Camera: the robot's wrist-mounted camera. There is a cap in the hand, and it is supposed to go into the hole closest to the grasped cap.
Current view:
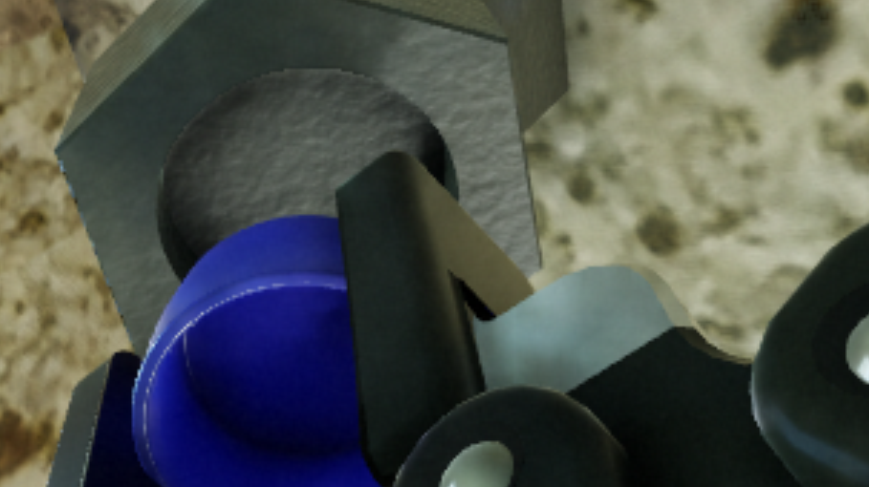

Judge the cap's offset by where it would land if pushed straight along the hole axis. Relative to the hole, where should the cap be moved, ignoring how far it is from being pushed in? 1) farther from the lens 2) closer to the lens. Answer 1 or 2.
2
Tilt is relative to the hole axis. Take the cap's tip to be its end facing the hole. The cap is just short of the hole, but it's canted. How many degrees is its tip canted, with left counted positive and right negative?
-3°
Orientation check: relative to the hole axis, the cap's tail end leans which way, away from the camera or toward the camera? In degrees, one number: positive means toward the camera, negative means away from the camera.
4
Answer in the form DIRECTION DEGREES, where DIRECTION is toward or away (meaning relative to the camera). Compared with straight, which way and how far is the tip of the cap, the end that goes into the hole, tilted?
away 4
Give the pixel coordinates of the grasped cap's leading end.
[307, 337]
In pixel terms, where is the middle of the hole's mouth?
[307, 213]
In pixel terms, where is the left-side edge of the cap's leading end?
[168, 343]
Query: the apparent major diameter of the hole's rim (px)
303
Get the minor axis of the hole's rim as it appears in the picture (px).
270
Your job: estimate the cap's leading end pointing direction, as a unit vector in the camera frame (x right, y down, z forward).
[0.05, -0.40, 0.92]
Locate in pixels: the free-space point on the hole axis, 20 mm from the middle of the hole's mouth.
[316, 312]
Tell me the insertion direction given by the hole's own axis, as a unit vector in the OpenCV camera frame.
[-0.01, -0.46, 0.89]
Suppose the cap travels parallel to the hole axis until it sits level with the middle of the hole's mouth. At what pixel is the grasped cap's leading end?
[300, 241]
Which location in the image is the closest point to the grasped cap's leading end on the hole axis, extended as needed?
[315, 307]
